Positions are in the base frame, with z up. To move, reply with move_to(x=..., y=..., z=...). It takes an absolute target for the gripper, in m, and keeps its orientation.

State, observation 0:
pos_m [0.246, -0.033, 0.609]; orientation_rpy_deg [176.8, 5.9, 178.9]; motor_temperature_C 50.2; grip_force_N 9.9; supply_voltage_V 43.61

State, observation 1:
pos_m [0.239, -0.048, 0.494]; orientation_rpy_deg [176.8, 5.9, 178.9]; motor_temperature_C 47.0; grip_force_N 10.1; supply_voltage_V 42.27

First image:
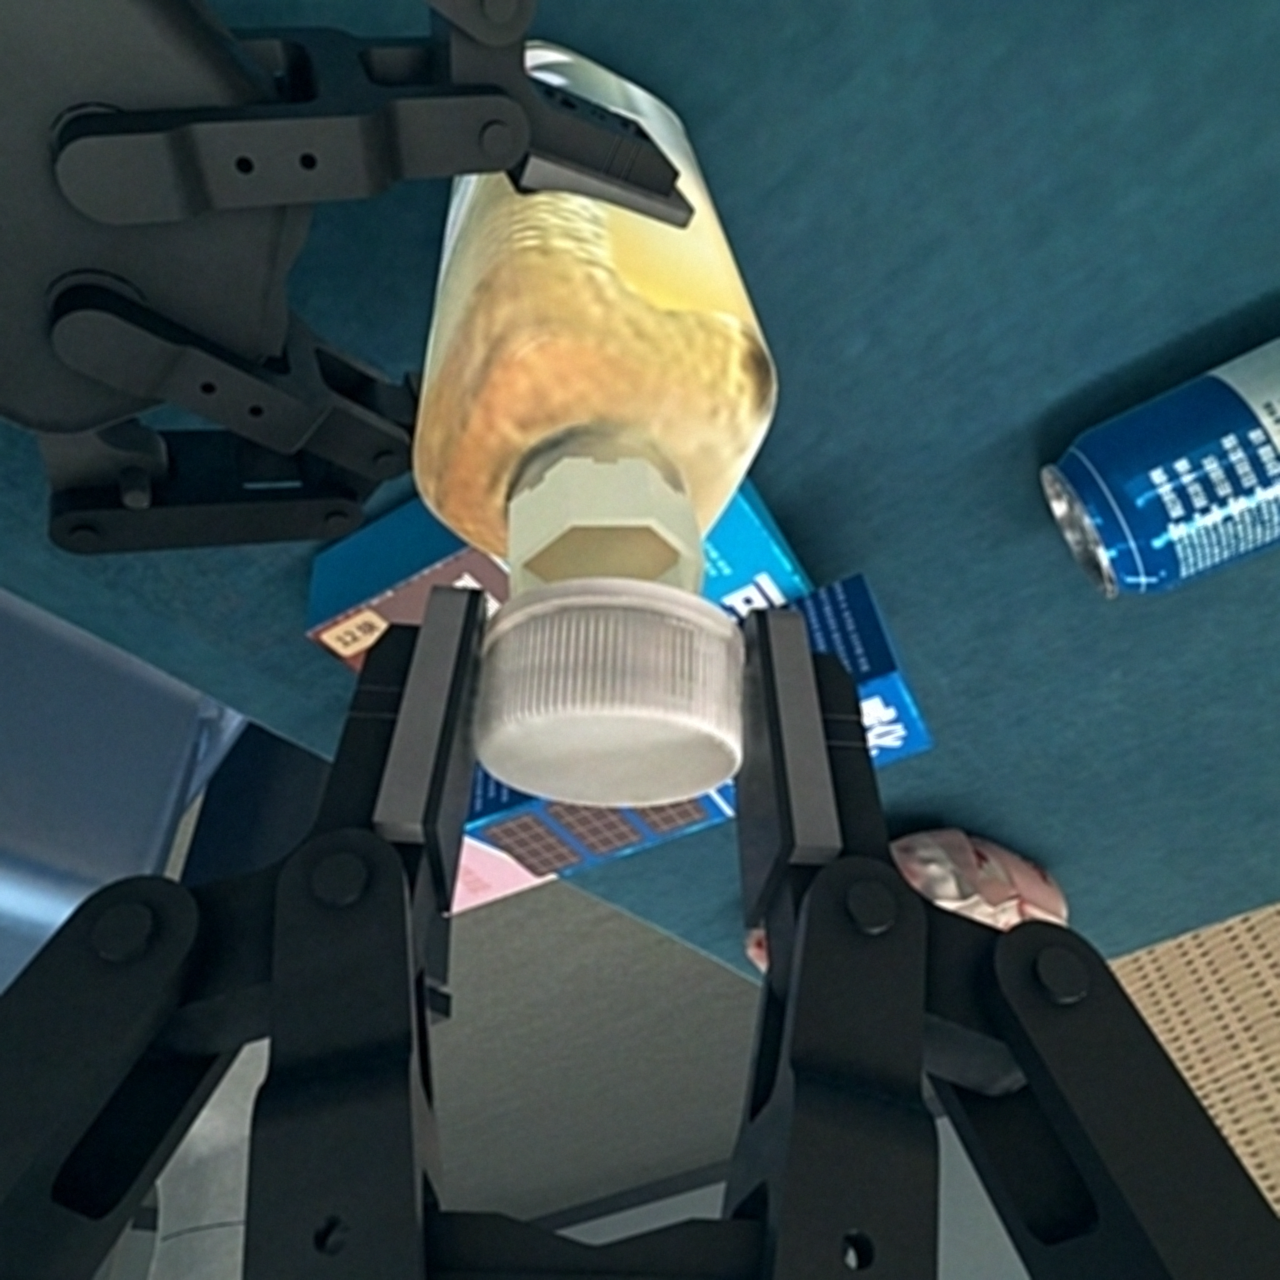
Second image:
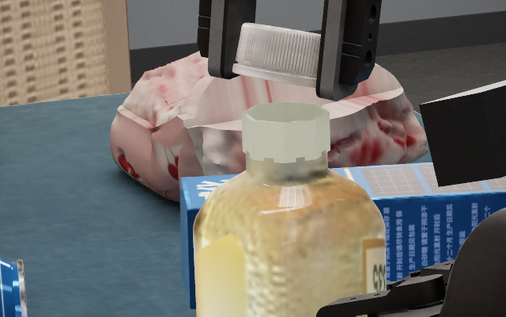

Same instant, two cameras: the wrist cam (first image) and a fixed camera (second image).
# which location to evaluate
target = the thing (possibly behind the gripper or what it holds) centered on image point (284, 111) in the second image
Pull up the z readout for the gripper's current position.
0.494
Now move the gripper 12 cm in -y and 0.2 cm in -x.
move_to(x=0.237, y=-0.168, z=0.494)
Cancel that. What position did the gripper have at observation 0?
[0.246, -0.033, 0.609]
